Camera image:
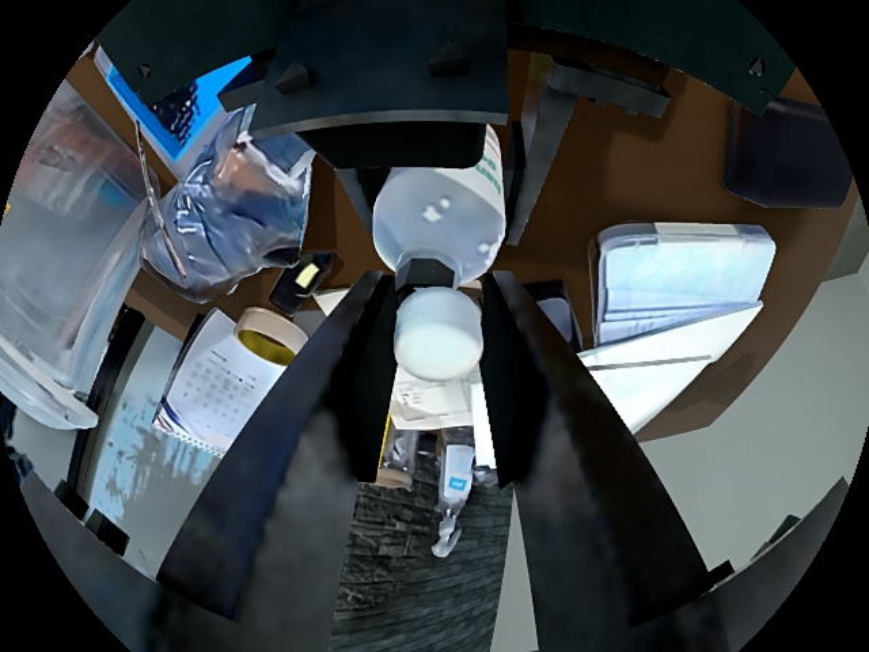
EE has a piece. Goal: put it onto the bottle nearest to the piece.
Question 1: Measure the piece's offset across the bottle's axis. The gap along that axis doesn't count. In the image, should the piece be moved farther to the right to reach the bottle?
No

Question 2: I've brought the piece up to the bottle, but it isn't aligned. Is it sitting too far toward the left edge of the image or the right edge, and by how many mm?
The right edge, 4.9 mm

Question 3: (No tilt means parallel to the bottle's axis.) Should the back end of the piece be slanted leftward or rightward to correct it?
It should be slanted leftward.

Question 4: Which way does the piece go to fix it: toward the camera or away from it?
Toward the camera, 0.9 mm.

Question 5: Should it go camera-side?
Yes.

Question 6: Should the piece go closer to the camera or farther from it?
Closer

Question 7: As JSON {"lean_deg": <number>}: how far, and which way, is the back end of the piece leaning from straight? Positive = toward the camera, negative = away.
{"lean_deg": 17.0}

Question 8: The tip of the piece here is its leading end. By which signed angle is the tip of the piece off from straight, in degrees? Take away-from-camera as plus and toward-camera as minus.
+17.0°

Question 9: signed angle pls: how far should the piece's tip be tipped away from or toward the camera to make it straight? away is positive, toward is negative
-17.0°
